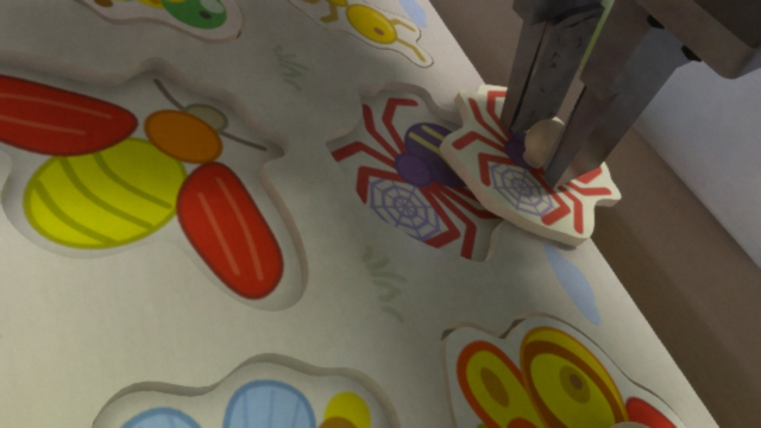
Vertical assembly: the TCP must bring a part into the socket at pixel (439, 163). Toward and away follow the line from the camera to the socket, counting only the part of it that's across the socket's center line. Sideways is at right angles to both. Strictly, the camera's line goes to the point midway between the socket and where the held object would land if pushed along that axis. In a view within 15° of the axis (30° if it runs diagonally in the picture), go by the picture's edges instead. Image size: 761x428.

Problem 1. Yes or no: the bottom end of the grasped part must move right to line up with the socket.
No
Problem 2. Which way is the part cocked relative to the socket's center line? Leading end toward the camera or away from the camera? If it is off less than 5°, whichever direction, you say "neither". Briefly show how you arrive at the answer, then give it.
If it were straight, the part would be seen about 64° from end-on
It's seen about 62° from end-on
Its rear end leans 64 - 62 = 2° toward the camera, so its leading end points away from the camera
So: neither
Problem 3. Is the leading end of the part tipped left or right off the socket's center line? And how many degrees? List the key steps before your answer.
Leading end at [529, 162]
10 mm back along its center line: [550, 139]
If it were straight, that would be at [552, 139]
The difference has a component of 1.7 px left
At about 3.5 px/mm, that's 1.7 / 3.5 = 0.5 mm
Its rear end leans asin(0.5 / 10) = 3° that way, so its leading end points right
So: 3° right
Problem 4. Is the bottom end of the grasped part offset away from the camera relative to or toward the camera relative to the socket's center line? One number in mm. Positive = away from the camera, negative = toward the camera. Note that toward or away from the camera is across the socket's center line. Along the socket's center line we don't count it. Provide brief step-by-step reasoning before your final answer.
Leading end at [529, 162], socket at [439, 163]
Gap along the axis ≈ 2.3 mm
Pushed straight in, it lands at [525, 167]
Its miss has a component of 52.4 px away from the camera
Scale that way ≈ 1.74 px/mm
Offset = 52.4 / 1.74 = 30.1 mm
So: 30.1
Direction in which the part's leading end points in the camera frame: [-0.42, 0.62, 0.66]
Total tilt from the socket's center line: 4°
